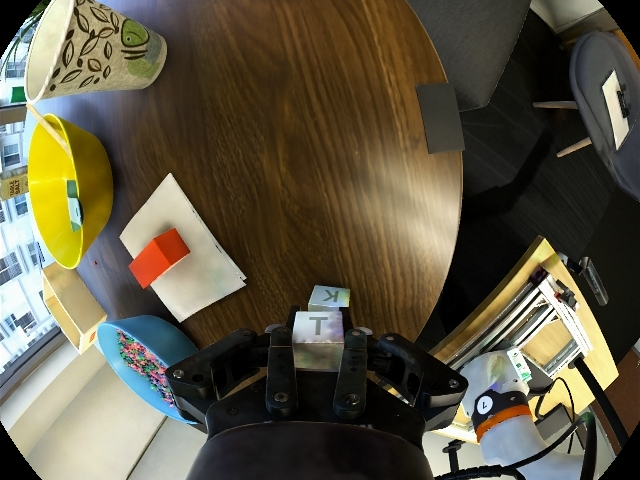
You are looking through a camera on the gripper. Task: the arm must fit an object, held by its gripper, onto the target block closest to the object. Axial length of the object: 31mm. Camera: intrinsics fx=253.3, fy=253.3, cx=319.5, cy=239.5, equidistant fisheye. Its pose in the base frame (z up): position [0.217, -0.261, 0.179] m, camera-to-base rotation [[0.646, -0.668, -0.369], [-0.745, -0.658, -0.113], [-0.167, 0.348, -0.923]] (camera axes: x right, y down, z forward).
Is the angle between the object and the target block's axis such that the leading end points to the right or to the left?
Left
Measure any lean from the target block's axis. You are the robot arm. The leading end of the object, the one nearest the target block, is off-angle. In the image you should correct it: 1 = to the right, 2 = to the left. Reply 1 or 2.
1
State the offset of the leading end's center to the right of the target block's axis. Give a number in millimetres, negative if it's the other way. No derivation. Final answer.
-4.1
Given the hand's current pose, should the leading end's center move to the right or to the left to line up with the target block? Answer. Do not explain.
Right
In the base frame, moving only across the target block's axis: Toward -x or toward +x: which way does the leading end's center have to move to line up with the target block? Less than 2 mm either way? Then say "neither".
-x
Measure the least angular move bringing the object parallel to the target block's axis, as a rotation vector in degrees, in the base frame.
[-5, -7, 0]
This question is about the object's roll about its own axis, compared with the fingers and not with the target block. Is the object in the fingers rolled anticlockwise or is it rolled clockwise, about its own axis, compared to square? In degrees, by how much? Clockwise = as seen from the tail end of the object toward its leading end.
Anticlockwise, 2.1°
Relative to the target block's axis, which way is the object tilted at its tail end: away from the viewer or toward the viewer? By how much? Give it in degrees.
Toward, 3.1°
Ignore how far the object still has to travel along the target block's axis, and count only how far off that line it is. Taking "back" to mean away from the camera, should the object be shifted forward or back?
back
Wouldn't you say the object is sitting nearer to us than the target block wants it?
Yes
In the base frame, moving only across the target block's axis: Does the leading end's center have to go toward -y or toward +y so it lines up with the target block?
-y
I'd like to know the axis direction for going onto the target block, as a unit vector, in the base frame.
[0.00, 0.00, -1.00]
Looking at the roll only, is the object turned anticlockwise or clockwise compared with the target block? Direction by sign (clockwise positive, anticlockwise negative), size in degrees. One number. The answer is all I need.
-2.6
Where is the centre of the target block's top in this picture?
x=326, y=321
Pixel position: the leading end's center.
x=319, y=328
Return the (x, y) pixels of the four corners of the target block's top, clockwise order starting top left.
x=307, y=303, x=348, y=308, x=344, y=338, x=307, y=333
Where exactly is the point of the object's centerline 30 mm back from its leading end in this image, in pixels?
x=317, y=360
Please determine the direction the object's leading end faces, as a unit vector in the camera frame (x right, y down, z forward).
[0.03, -0.33, 0.95]
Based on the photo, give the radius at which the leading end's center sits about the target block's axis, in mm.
9.8 mm
